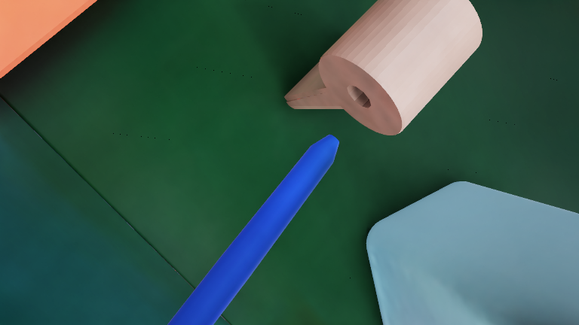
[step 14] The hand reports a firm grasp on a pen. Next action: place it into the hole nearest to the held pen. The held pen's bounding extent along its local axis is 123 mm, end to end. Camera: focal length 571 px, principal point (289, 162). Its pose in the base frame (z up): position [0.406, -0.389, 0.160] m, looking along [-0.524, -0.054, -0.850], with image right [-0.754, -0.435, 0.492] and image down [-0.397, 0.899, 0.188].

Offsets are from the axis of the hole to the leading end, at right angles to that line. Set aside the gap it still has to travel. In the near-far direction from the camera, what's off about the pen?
It's too near the camera.
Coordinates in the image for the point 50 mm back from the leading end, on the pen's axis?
(197, 315)
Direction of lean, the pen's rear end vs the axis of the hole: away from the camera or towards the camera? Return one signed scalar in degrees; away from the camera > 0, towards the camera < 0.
-2
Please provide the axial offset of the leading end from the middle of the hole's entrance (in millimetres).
13 mm
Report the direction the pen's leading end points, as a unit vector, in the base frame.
[-0.29, -0.96, -0.07]
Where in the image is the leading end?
(333, 138)
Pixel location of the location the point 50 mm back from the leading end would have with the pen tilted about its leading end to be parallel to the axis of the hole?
(180, 300)
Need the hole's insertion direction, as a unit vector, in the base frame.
[-0.35, -0.94, 0.00]
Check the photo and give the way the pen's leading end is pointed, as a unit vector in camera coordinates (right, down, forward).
[0.60, -0.76, 0.26]
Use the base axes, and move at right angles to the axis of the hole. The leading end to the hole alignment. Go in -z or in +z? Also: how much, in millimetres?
-z, 4 mm
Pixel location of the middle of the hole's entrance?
(358, 96)
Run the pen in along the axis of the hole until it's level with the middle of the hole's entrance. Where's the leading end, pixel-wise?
(370, 100)
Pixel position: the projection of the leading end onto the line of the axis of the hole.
(322, 134)
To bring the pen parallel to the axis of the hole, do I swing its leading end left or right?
right
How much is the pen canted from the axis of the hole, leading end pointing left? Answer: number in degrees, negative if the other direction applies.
5
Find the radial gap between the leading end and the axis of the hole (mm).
4 mm
